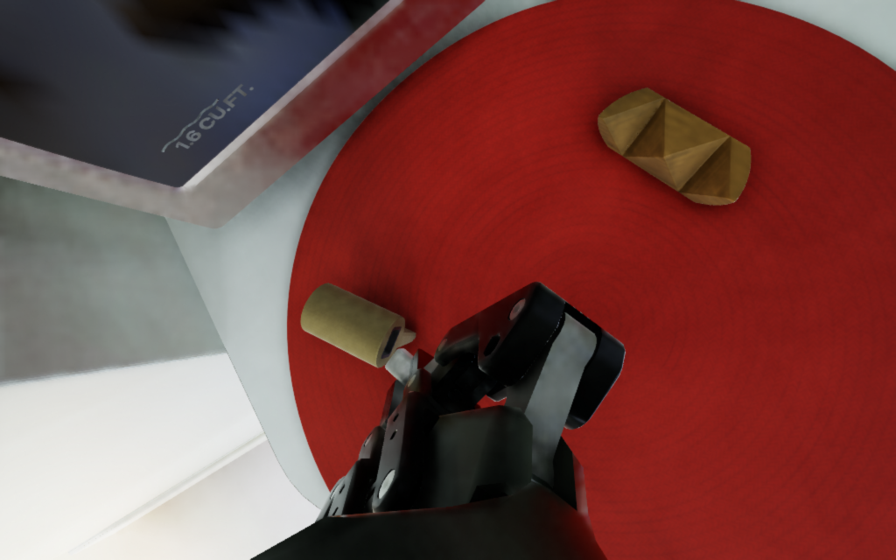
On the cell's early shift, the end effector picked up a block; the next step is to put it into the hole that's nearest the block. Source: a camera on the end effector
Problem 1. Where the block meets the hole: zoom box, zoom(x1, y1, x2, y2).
zoom(350, 300, 450, 400)
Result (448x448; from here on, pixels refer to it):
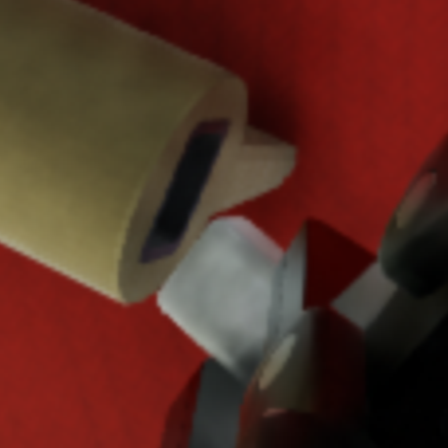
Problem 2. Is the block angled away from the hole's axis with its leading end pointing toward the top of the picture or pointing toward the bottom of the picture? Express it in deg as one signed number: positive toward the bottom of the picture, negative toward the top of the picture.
-14.3
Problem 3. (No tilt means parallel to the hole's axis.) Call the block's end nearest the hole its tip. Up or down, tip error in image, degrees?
Up 14.3°
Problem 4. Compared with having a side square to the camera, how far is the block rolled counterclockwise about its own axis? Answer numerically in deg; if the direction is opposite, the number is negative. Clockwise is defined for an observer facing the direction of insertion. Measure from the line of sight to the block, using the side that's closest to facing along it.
+17.1
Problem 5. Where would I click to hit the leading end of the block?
x=196, y=255
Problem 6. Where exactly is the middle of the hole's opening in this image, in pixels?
x=186, y=189
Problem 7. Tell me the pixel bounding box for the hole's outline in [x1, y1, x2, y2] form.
[144, 131, 225, 251]
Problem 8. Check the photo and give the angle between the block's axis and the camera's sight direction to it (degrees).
73.3°
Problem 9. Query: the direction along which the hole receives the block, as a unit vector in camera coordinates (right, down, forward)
[-0.90, -0.38, 0.23]
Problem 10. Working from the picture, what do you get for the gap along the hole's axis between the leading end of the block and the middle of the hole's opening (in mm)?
4.6 mm
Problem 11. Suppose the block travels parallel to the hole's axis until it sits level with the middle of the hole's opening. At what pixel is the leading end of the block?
x=159, y=237
